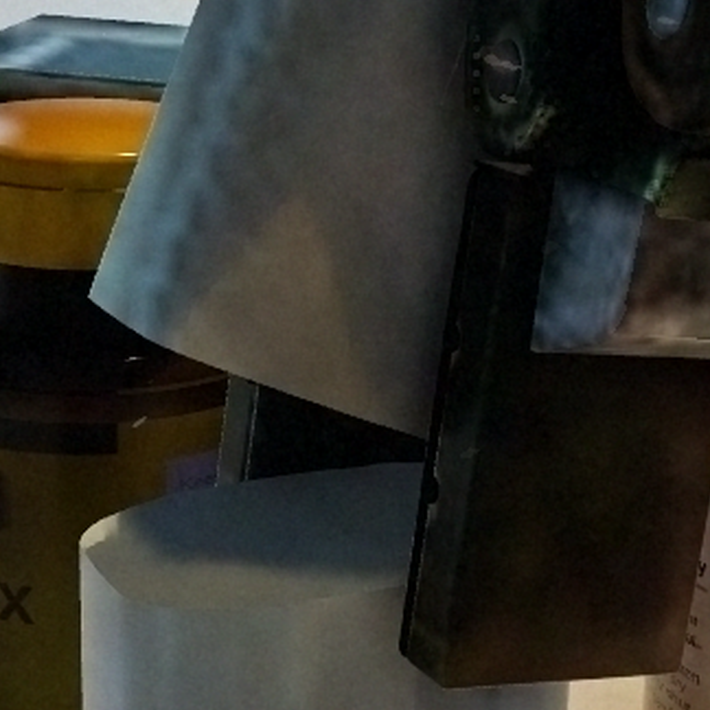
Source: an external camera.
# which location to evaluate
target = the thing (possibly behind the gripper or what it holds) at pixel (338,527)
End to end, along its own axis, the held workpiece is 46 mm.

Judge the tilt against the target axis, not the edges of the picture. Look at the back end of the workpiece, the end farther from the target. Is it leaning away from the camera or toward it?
Away

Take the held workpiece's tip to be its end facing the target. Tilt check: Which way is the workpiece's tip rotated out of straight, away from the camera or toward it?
The tip is rotated 12° toward the camera.

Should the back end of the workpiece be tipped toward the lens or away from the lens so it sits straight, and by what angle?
Toward the lens, 12°

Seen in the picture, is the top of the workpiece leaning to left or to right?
right

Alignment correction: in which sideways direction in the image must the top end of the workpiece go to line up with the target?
Left

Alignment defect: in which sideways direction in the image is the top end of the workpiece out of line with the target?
Right

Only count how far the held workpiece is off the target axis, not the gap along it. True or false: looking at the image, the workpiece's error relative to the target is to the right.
True

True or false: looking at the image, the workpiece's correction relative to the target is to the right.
False
